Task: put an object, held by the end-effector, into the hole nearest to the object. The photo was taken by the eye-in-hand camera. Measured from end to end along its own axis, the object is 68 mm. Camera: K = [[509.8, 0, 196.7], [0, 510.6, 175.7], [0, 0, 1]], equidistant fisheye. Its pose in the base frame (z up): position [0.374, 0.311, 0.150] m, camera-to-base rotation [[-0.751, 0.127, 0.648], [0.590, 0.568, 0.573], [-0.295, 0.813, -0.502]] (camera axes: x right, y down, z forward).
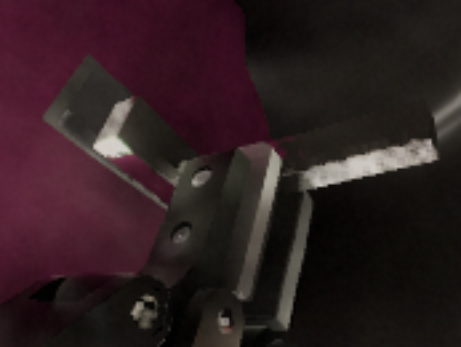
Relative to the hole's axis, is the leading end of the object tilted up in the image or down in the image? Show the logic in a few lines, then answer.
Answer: Leading end at (175, 189)
50 mm back along its center line: (352, 137)
If it were straight, that would be at (349, 162)
The difference has a component of 24.0 px up in the image
At about 4.7 px/mm, that's 24.0 / 4.7 = 5.1 mm
Its back end leans asin(5.1 / 50) = 6° that way, so its leading end points down in the image
Answer: Down
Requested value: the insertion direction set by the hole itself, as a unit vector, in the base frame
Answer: [1.00, 0.00, 0.00]
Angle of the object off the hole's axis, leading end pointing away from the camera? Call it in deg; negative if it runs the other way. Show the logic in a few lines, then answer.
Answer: If it were straight, the object would be seen about 47° from end-on
It's seen about 53° from end-on
Its back end leans 53 - 47 = 6° farther from the camera, so its leading end points closer to the camera
Answer: -6
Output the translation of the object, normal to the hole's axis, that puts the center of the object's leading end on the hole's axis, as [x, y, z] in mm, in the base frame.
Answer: [0.0, -5.0, -5.4]
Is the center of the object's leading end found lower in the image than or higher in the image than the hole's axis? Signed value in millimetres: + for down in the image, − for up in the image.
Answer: +7.4
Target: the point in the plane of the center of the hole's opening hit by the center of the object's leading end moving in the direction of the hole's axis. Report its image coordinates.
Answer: (162, 191)
